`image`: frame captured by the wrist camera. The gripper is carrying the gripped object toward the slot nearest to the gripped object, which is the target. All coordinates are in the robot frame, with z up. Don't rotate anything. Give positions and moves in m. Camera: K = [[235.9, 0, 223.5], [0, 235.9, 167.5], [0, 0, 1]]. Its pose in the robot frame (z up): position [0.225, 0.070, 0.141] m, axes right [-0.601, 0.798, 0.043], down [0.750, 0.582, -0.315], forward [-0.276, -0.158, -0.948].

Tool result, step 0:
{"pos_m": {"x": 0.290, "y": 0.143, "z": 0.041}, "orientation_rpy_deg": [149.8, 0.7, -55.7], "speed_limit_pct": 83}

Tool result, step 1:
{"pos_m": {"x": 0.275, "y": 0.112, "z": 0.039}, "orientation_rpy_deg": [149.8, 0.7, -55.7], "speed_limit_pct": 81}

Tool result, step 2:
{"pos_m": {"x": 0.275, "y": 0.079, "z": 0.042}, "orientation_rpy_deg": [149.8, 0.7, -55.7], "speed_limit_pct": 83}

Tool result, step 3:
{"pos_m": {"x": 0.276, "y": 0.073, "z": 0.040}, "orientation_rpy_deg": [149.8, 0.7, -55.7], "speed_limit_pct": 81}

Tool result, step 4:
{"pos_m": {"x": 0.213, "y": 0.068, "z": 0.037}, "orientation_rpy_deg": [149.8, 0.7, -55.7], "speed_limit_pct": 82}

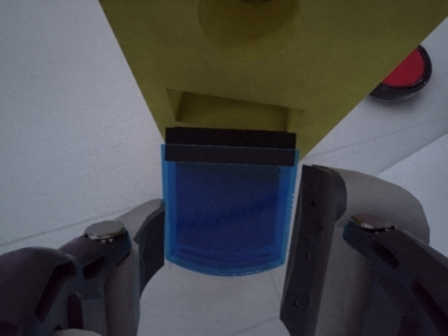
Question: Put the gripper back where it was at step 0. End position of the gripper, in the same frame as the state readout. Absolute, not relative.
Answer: {"x": 0.290, "y": 0.143, "z": 0.041}
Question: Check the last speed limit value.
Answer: 82%
